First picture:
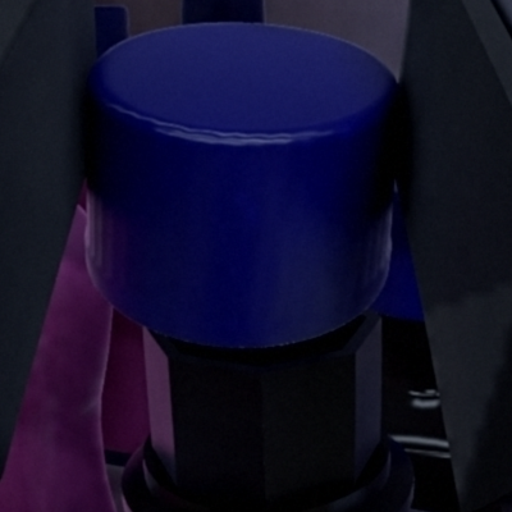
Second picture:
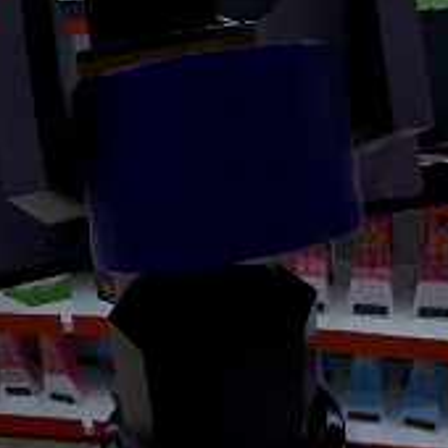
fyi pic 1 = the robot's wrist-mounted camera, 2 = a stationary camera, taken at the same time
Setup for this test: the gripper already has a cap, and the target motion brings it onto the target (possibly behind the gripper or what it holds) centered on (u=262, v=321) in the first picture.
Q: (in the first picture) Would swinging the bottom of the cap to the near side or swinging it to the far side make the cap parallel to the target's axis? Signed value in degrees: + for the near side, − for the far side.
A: 16
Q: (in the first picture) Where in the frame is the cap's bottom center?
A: (237, 253)
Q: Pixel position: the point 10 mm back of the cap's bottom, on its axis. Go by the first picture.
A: (241, 161)
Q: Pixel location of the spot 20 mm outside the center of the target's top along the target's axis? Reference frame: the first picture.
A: (255, 122)
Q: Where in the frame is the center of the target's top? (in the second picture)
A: (212, 302)
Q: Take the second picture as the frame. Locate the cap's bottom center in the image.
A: (228, 237)
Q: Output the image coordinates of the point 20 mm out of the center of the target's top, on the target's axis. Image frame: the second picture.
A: (204, 127)
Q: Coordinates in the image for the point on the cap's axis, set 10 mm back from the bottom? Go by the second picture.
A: (215, 144)
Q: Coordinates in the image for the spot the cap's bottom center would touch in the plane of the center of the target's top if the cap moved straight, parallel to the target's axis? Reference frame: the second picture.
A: (231, 298)
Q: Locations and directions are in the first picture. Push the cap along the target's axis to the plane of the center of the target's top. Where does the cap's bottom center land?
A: (240, 324)
